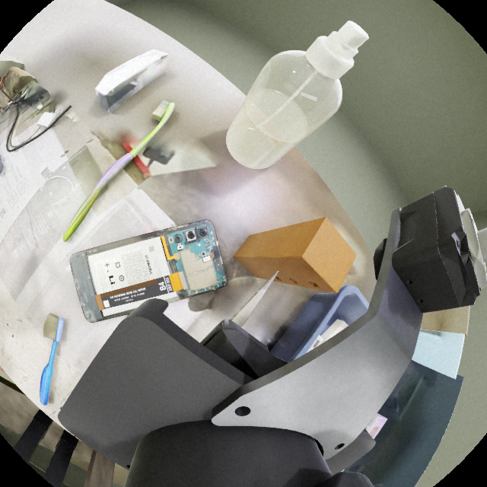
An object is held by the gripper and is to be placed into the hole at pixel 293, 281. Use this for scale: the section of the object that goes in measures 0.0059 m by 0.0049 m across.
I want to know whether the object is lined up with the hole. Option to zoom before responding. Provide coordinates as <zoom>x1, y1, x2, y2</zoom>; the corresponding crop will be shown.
<zoom>220, 240, 320, 340</zoom>
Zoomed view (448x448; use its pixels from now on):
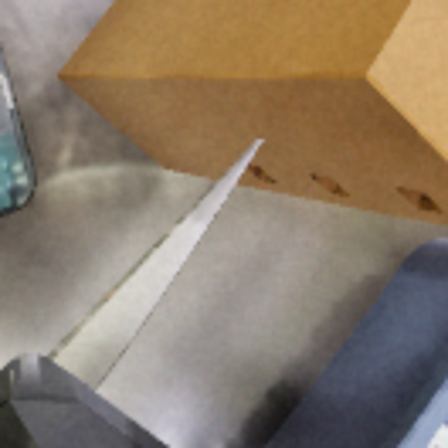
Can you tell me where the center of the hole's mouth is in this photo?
[329, 185]
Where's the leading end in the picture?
[259, 139]
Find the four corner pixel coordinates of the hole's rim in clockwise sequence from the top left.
[307, 173], [330, 177], [352, 197], [329, 193]
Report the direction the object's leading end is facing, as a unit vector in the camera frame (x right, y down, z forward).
[0.63, -0.73, 0.26]
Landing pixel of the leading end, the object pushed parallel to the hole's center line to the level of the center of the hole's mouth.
[269, 125]
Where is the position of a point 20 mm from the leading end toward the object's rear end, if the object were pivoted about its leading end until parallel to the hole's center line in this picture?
[191, 238]
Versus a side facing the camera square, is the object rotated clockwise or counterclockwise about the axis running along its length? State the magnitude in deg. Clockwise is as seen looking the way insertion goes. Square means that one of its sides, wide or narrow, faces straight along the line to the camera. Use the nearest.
Hard to tell from this view: somewhere between 33° clockwise and 12° counterclockwise. I'd look again from closer, or from another side.
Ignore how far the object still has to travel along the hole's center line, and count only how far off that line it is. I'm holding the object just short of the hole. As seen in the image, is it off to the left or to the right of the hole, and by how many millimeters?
To the left, 14.4 mm
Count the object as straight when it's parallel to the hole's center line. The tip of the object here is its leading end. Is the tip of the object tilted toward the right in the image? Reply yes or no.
yes
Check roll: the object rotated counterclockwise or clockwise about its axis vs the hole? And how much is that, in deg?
Unclear from this view: probably between 5° clockwise and 40° counterclockwise. A closer look or another angle would help.
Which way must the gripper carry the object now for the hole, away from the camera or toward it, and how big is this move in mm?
Away from the camera, 10.5 mm.
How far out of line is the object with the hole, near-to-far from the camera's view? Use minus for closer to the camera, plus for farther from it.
-10.5 mm
